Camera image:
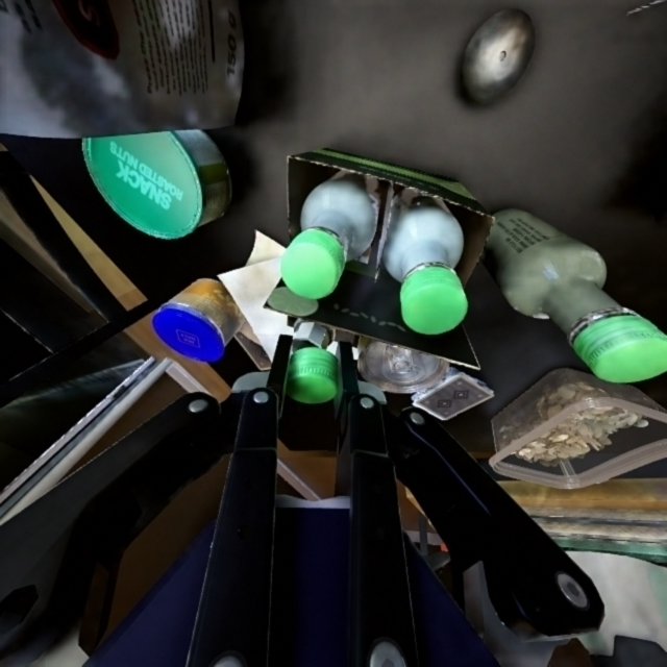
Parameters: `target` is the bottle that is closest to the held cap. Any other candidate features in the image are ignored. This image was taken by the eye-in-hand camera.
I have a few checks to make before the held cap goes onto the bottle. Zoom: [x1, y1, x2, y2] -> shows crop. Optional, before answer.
[260, 290, 380, 410]
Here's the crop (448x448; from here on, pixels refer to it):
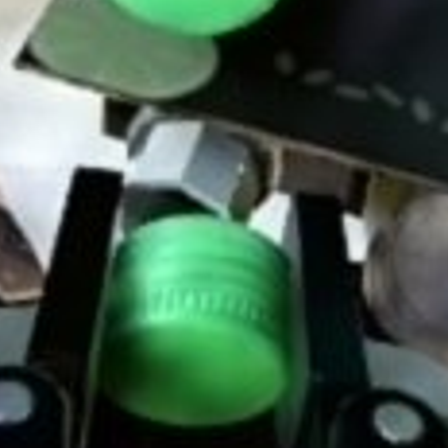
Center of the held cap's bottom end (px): [200, 270]
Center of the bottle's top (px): [173, 230]
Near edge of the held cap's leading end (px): [226, 210]
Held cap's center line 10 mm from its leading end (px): [196, 331]
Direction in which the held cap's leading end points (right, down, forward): [-0.01, -0.71, 0.71]
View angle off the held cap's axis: 52°

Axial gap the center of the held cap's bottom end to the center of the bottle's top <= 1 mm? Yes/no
No
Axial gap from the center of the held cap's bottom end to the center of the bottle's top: 8 mm
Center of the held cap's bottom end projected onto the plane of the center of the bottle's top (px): [215, 228]

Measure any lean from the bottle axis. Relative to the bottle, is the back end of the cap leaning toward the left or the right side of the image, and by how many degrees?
Toward the right side, 13 degrees

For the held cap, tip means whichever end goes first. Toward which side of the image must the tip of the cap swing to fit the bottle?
Right

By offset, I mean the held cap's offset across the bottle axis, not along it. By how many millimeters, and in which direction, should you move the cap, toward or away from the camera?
4 mm away from the camera

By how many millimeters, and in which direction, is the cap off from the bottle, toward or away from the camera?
4 mm toward the camera
